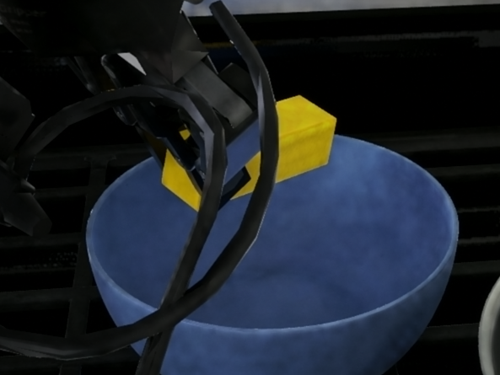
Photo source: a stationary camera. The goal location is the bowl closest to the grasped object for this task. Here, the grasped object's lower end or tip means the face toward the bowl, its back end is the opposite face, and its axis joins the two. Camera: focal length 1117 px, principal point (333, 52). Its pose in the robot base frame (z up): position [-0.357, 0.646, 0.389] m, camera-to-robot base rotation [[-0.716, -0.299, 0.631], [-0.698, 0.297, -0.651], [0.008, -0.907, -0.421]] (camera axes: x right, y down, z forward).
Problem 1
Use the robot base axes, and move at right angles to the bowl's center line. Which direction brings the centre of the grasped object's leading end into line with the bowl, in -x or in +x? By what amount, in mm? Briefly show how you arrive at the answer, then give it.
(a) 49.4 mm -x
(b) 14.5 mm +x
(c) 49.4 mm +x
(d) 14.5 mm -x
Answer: Move right ≈ 11.6 mm, along [-0.66, -0.75, 0.00]
Move away from the camera ≈ -9.1 mm, along [0.75, -0.66, 0.00]
x: 11.6 × -0.66 + -9.1 × 0.75 = -14.5 mm
=> d

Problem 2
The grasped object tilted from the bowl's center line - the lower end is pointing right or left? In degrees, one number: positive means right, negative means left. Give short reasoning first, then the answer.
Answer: Lower end at (247, 173)
10 mm back along its center line: (250, 155)
If it were straight, that would be at (247, 154)
The difference has a component of 3.8 px right
At about 2.19 px/mm, that's 3.8 / 2.19 = 1.7 mm
Its back end leans asin(1.7 / 10) = 10° that way, so its lower end points left
=> -10

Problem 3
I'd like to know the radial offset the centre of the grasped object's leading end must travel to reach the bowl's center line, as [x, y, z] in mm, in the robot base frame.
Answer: [-14.5, -2.6, 0.0]

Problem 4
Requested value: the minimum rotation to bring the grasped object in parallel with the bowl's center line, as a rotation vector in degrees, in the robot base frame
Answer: [-7, 7, 0]

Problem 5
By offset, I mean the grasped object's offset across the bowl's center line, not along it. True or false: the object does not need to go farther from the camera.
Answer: True
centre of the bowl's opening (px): (273, 217)
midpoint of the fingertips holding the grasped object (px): (205, 176)
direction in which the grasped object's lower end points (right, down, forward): [-0.18, 0.89, 0.42]
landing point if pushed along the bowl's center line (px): (248, 207)
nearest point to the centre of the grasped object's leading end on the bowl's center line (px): (273, 183)
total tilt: 10°
